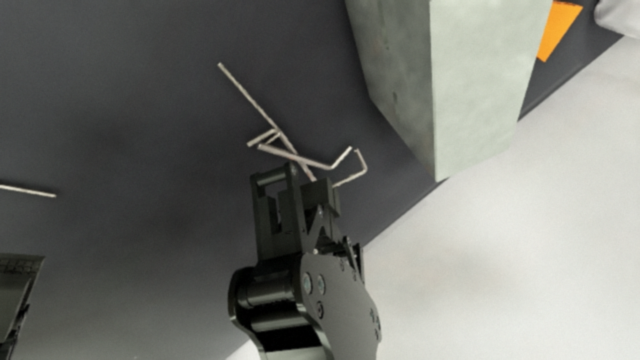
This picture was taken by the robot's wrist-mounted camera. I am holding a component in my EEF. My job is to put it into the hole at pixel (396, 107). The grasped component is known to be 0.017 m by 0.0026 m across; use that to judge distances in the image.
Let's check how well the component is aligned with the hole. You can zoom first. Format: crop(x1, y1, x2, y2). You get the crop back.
crop(280, 40, 480, 240)
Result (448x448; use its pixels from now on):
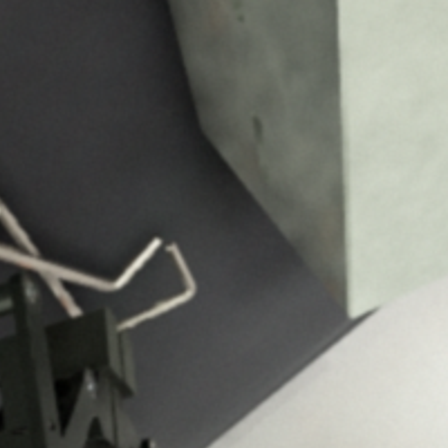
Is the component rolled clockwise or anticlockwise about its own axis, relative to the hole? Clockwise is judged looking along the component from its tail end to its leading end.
Anticlockwise
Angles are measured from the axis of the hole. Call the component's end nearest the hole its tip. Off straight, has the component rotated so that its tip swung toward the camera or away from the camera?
Toward the camera
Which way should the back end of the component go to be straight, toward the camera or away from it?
Toward the camera, by 5°.
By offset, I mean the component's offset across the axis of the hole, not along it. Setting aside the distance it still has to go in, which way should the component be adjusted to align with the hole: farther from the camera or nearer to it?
Nearer
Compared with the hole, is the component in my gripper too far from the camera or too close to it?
It's too far from the camera.
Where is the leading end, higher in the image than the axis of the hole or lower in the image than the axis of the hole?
Lower
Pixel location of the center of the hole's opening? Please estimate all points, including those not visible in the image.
[261, 150]
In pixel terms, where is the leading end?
[186, 267]
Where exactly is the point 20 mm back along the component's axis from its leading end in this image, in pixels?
[109, 305]
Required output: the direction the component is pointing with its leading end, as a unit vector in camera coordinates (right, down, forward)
[0.88, -0.43, -0.18]
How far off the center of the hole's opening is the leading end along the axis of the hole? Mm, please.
24.4 mm
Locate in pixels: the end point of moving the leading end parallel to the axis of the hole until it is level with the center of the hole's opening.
[284, 219]
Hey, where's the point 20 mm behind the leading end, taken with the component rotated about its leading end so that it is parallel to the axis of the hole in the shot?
[108, 305]
